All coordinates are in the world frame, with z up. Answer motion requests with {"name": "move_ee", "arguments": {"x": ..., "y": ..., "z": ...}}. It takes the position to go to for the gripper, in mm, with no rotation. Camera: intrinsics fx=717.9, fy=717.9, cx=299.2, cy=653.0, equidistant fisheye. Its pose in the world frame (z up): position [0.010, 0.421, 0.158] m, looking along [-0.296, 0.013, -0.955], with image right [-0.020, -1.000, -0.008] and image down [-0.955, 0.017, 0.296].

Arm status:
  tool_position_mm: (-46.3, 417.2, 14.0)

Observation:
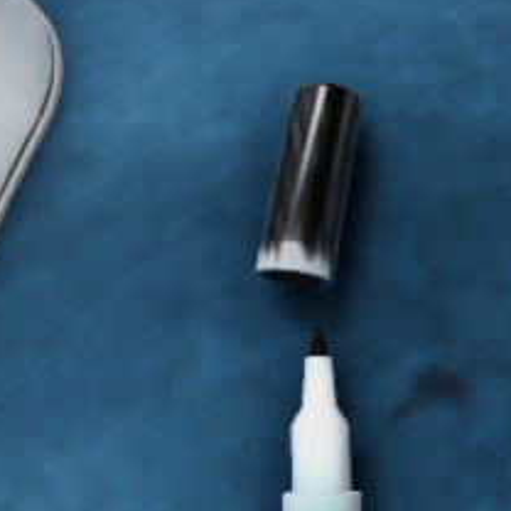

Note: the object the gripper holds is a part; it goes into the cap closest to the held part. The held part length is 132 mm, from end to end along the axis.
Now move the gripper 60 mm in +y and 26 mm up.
{"name": "move_ee", "arguments": {"x": -46.3, "y": 477.2, "z": 40.0}}
